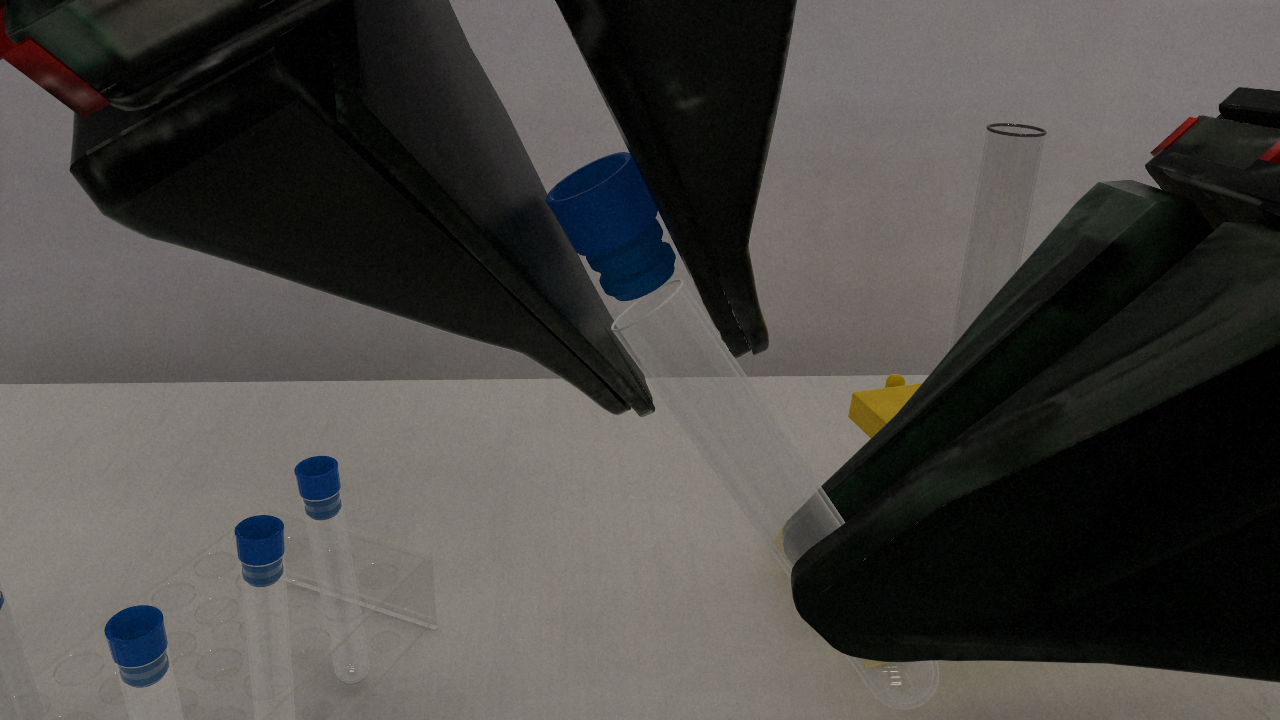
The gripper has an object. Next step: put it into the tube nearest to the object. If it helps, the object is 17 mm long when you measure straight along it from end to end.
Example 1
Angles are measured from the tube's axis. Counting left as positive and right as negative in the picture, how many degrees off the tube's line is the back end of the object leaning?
-6°

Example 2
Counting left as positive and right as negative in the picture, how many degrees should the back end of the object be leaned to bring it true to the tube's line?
6°

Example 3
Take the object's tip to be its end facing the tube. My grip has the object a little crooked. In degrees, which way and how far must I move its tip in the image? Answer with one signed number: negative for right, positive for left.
-6°

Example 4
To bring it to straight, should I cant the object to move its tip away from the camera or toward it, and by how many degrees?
Tip toward the camera, 11°

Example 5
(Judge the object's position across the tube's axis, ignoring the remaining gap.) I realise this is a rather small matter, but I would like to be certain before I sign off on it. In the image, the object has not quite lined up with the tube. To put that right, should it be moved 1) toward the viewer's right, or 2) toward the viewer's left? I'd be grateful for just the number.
2
